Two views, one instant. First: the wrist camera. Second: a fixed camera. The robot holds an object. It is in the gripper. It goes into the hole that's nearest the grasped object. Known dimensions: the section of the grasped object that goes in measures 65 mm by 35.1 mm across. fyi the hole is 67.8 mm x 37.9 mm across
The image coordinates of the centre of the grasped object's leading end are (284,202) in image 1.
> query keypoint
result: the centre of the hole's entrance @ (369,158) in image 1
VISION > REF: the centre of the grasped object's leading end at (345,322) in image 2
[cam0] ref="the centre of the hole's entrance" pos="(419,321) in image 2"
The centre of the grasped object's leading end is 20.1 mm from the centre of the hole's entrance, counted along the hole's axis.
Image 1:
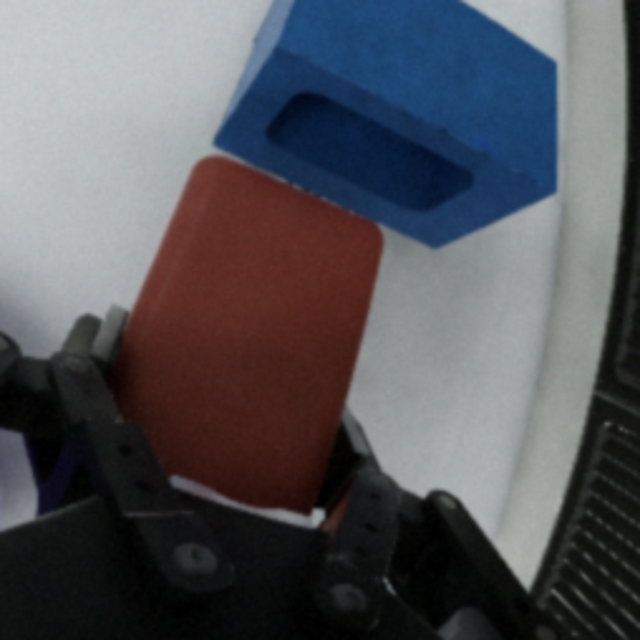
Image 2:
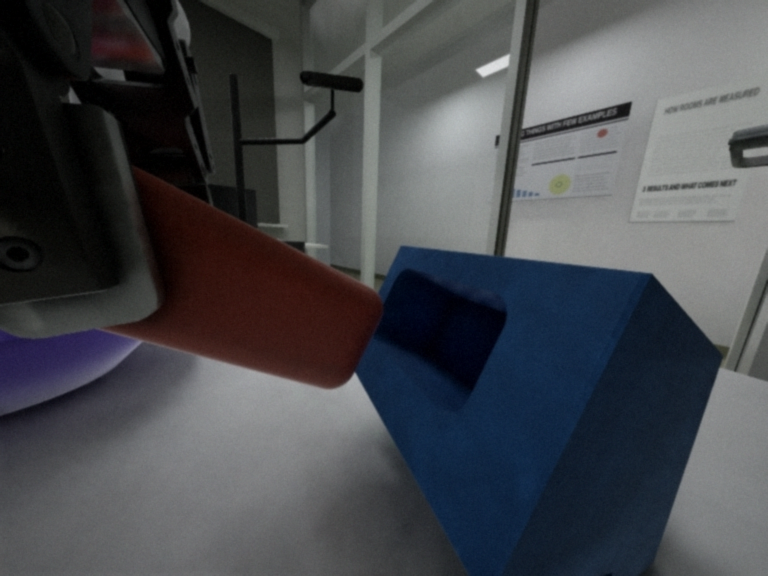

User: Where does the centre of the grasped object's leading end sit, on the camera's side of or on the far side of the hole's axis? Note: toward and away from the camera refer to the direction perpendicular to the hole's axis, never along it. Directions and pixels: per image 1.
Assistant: Far side
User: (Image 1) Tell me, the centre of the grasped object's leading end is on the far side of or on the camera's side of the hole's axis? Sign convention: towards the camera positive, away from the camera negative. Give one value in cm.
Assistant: -0.75
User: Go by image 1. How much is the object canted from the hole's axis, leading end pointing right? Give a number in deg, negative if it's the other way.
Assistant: -1
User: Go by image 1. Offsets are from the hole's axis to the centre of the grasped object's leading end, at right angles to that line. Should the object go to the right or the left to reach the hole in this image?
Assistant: The right
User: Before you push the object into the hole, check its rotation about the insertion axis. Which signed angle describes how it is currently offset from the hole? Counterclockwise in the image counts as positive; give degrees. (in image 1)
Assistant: +2°
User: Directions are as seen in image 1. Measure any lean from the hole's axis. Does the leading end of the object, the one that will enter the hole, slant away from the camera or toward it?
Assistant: away
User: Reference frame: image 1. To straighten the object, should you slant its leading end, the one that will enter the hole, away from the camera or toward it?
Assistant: toward
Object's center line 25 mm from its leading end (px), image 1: (262,271)
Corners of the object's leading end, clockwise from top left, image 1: (213,146), (383,221), (344,247), (193,183)
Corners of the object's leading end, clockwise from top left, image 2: (342,282), (390,309), (350,389), (317,330)
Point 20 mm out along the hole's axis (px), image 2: (376,303)
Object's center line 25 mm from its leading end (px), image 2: (288,298)
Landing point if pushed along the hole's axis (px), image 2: (384,336)
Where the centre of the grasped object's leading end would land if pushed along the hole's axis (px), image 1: (301,151)
